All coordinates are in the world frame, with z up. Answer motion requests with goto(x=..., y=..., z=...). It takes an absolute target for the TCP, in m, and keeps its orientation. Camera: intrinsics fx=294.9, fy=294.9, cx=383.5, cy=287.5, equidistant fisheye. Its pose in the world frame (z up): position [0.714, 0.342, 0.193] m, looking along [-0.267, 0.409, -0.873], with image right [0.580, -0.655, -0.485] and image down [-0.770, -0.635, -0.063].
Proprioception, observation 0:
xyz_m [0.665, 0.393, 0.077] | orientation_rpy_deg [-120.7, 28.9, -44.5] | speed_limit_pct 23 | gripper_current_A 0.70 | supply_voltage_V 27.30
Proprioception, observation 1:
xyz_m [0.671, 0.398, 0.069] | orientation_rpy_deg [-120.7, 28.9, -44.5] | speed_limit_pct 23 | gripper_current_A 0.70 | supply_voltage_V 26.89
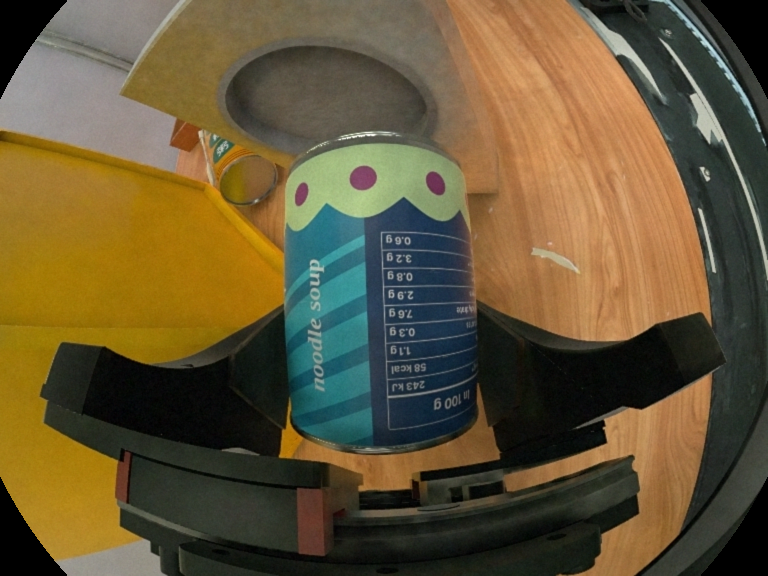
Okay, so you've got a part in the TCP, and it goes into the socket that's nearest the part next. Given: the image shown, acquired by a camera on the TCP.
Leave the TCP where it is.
goto(x=0.671, y=0.398, z=0.069)

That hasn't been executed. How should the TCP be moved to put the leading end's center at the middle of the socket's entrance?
goto(x=0.681, y=0.416, z=0.102)
